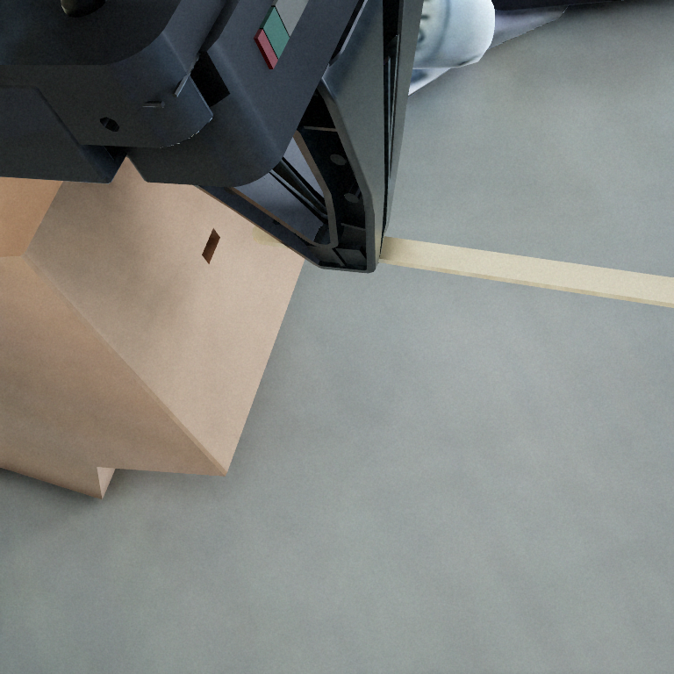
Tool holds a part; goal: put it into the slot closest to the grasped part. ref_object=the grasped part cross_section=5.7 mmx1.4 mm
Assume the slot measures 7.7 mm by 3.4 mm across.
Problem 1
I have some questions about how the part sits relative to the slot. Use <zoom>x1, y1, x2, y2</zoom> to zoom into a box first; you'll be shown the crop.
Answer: <zoom>170, 170, 270, 270</zoom>
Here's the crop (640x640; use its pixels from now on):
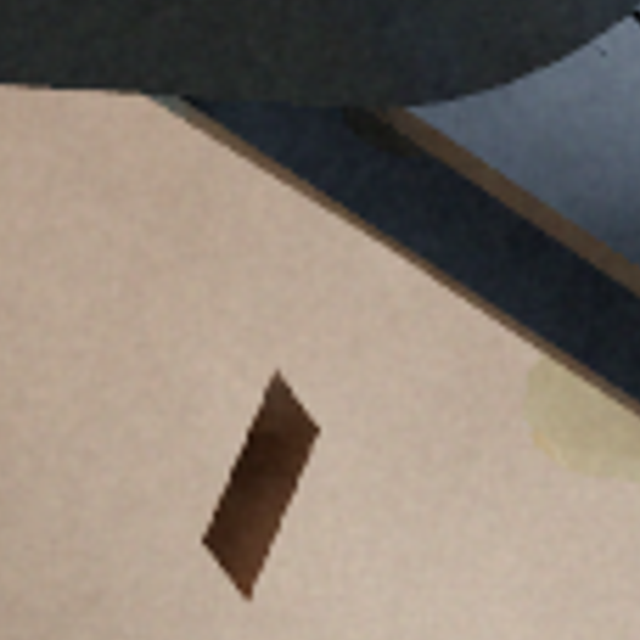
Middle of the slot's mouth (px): (261, 485)
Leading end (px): (533, 384)
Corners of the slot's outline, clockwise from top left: (275, 367), (320, 430), (247, 603), (201, 541)
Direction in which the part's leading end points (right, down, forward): [-0.91, -0.17, 0.38]
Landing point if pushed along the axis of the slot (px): (259, 397)
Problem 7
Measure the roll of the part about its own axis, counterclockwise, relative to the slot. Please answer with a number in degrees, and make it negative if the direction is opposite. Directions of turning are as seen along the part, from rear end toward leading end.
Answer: 1.0
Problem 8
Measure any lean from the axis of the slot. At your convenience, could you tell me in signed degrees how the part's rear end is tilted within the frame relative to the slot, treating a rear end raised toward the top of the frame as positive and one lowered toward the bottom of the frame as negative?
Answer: -10.0°
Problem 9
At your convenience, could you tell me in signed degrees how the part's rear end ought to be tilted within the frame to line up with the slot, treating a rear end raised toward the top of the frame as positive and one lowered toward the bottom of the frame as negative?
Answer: +10.0°
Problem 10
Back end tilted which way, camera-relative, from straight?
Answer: Away from the camera.
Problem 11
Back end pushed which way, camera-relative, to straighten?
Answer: Toward the camera.
